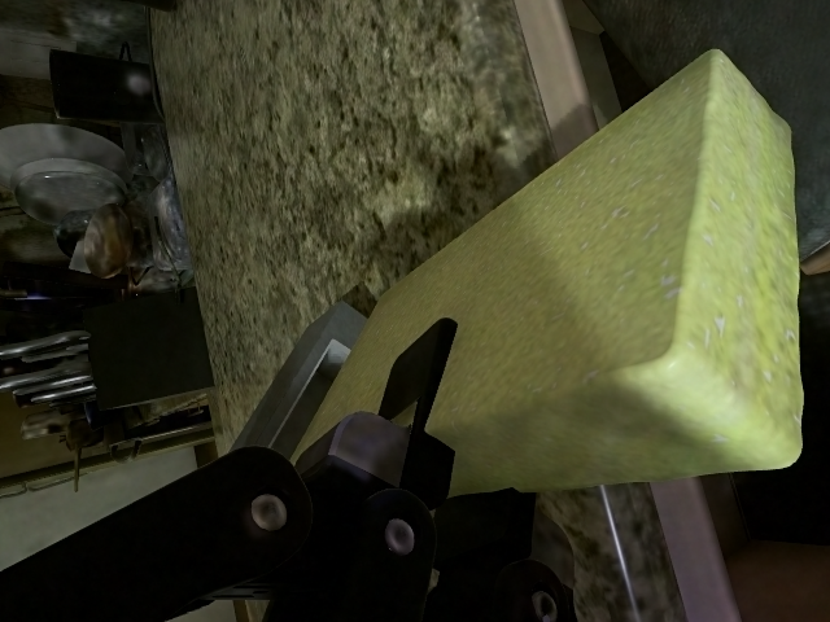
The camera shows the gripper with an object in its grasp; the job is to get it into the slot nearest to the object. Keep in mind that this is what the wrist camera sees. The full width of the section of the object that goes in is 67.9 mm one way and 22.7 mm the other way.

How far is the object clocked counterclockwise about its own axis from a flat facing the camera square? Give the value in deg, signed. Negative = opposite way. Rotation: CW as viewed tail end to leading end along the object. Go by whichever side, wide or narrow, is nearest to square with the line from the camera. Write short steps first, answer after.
Across its leading end, its midline runs from [334, 376] to [392, 416]
Square to the camera, that would run from [349, 363] to [379, 430]
So it's rolled about 35° counterclockwise
Answer: 35

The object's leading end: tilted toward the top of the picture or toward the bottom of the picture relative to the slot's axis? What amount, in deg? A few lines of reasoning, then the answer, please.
Leading end at [364, 396]
50 mm back along its center line: [464, 350]
If it were straight, that would be at [464, 352]
The difference has a component of 2.3 px toward the top of the picture
At about 4.39 px/mm, that's 2.3 / 4.39 = 0.5 mm
Its tail end leans asin(0.5 / 50) = 1° that way, so its leading end points toward the bottom of the picture
Answer: down, 1°

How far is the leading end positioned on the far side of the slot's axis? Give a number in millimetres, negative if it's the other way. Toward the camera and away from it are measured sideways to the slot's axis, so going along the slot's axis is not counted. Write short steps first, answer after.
Leading end at [364, 396], slot at [320, 415]
Gap along the axis ≈ 102.1 mm
Pushed straight in, it lands at [259, 443]
Its miss has a component of 66.6 px to the near side
Scale that way ≈ 2.08 px/mm
Offset = 66.6 / 2.08 = 32.0 mm
Answer: -32.0

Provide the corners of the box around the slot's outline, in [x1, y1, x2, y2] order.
[258, 343, 371, 497]

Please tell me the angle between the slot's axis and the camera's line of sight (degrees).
25°

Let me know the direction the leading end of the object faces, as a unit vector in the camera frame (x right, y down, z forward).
[-0.53, 0.34, 0.78]

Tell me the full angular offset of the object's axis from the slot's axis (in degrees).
1°

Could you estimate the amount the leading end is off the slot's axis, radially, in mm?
32.0 mm
